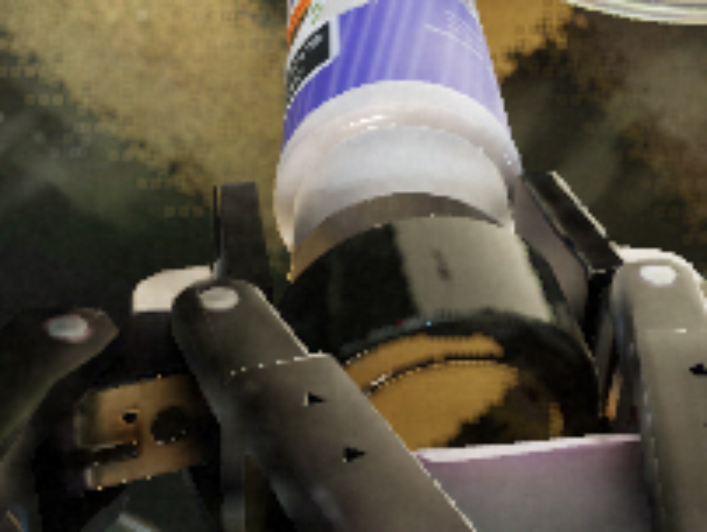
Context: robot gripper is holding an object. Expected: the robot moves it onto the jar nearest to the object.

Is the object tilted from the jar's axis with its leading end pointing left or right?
Left

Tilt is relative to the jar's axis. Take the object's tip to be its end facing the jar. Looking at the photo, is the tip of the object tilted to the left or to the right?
To the left.

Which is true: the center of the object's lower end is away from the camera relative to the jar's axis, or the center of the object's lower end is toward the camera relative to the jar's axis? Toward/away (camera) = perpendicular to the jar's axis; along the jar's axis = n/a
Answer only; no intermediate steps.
Toward

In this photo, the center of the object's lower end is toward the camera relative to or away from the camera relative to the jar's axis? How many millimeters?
Toward, 6.7 mm

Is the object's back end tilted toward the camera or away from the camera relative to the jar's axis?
Toward

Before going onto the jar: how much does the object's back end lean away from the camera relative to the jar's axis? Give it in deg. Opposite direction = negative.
-4.8
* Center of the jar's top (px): [405, 284]
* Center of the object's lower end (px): [417, 339]
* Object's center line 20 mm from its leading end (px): [443, 440]
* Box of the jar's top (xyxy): [289, 194, 520, 361]
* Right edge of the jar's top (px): [522, 273]
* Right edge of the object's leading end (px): [563, 313]
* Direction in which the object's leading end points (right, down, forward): [0.00, -0.47, 0.88]
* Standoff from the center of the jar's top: 18.5 mm
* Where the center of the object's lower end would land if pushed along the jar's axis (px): [411, 253]
